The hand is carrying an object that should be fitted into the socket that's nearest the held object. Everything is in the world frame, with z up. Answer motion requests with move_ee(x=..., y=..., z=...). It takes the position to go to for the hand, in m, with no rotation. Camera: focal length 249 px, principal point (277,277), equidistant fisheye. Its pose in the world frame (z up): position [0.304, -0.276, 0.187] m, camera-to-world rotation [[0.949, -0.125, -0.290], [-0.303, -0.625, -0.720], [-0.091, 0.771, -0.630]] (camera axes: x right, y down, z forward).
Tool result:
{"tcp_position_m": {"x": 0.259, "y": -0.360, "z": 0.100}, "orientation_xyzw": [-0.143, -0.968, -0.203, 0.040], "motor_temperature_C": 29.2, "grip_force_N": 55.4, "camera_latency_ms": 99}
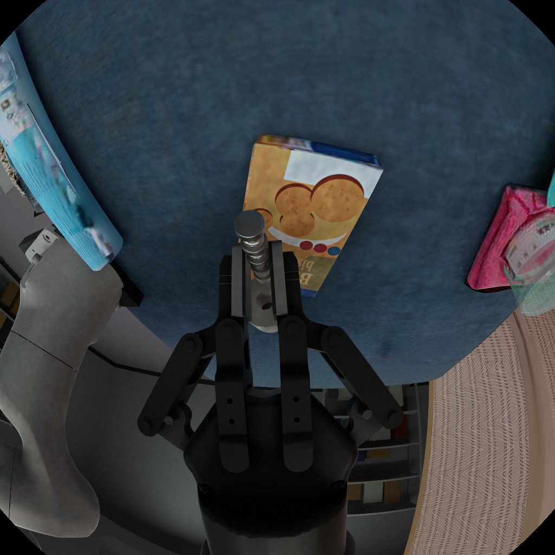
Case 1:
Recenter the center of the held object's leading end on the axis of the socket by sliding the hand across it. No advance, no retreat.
move_ee(x=0.256, y=-0.364, z=0.111)
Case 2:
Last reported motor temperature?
29.2 C
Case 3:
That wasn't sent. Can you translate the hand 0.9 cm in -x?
move_ee(x=0.250, y=-0.360, z=0.100)
